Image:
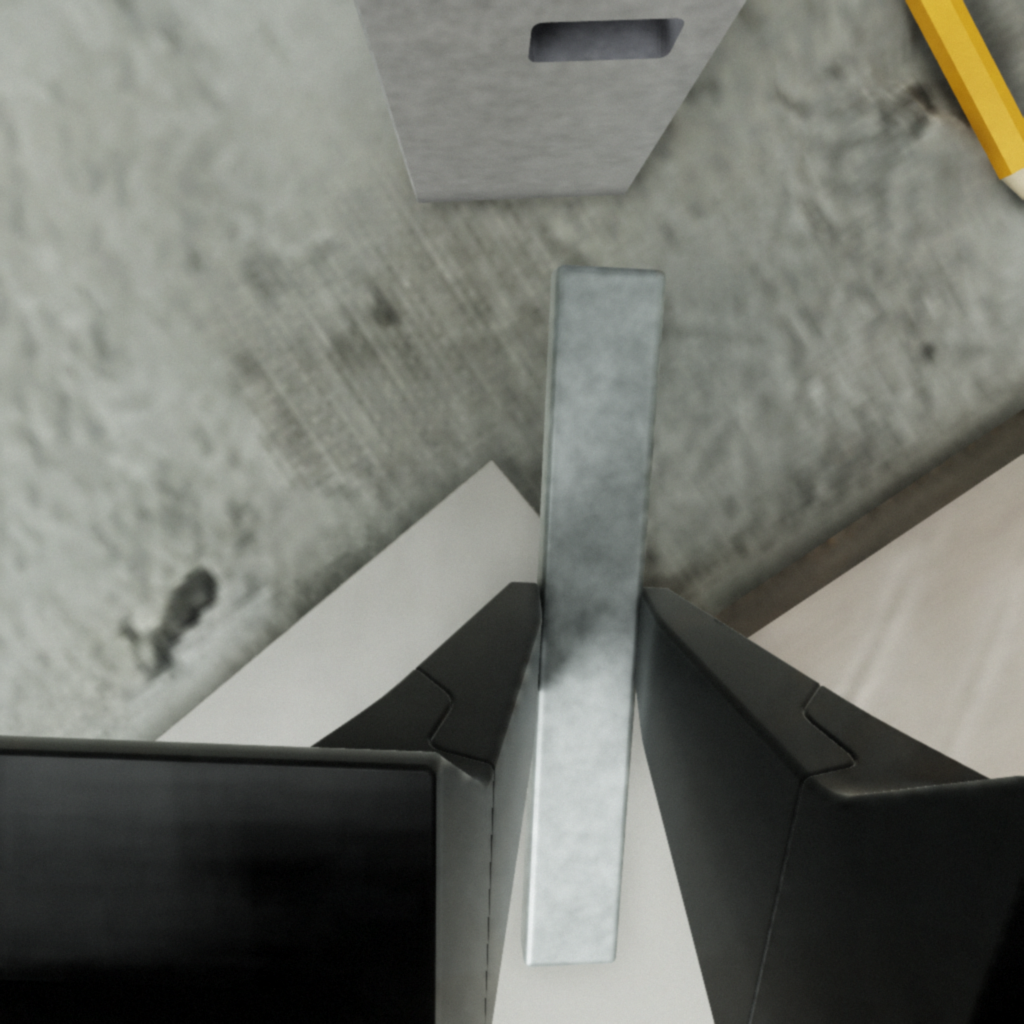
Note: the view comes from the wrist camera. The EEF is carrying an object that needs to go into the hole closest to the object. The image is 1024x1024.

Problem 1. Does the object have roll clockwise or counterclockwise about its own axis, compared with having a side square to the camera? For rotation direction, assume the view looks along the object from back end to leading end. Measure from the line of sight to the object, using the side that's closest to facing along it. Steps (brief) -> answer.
Across its leading end, its midline runs from (553, 266) to (661, 271)
Square to the camera, that would run from (553, 267) to (663, 270)
So it's rolled about 13° clockwise
Answer: clockwise
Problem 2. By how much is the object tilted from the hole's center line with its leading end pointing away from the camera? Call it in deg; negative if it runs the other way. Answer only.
-4
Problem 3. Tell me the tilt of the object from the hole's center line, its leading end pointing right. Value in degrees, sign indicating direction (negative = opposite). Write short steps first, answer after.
Leading end at (608, 268)
50 mm back along its center line: (586, 641)
If it were straight, that would be at (619, 649)
The difference has a component of 34.1 px left
At about 7.32 px/mm, that's 34.1 / 7.32 = 4.7 mm
Its back end leans asin(4.7 / 50) = 5° that way, so its leading end points right
Answer: +5
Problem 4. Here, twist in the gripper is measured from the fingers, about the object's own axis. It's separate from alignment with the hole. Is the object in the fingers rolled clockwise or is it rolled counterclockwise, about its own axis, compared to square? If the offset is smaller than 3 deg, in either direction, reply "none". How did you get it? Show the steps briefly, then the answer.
Across its leading end, its midline runs from (553, 266) to (661, 271)
Square in the fingers, that would run from (553, 266) to (663, 271)
So it's rolled about 6° clockwise
Answer: clockwise
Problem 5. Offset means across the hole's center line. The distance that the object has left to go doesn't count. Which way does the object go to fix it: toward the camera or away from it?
Away from the camera, 2.2 mm.
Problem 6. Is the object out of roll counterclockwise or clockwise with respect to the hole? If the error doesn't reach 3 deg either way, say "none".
clockwise
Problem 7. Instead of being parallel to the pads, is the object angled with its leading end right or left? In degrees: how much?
0 deg
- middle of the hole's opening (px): (603, 41)
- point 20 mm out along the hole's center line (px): (608, 206)
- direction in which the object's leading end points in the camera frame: [0.04, -0.98, -0.19]
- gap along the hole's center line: 28.1 mm
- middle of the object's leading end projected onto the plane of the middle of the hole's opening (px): (601, 33)
